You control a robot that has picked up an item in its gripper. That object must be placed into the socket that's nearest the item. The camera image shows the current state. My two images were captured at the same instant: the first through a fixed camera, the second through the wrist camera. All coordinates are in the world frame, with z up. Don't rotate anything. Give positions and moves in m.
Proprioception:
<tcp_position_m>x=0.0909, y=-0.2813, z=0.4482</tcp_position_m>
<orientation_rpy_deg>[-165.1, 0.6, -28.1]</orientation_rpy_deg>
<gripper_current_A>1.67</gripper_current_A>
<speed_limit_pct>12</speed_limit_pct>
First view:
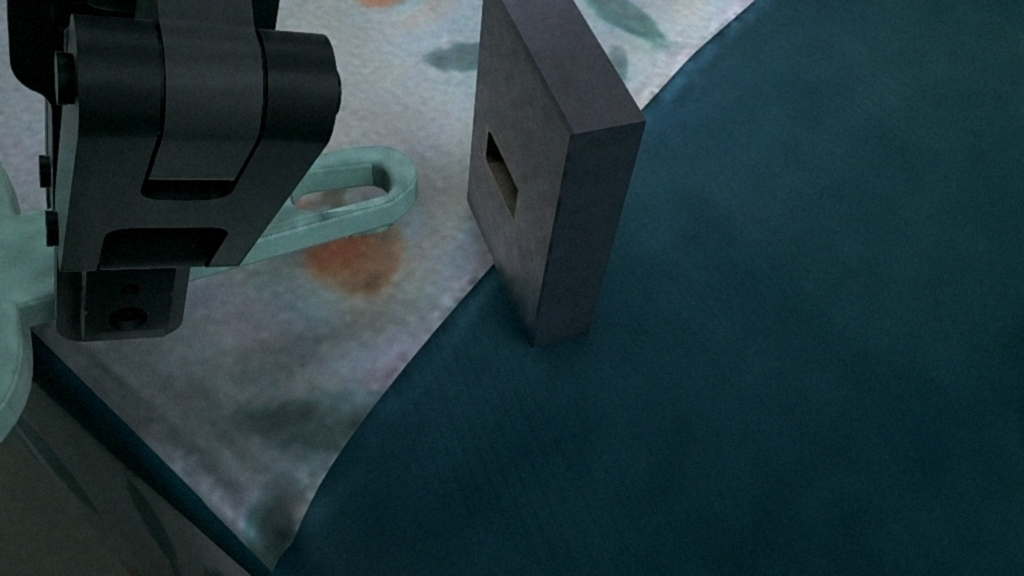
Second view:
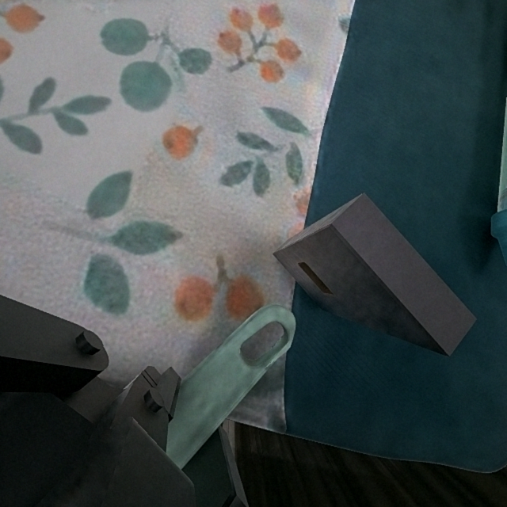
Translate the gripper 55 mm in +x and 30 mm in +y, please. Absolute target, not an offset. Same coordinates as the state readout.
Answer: x=0.1459, y=-0.2513, z=0.4482
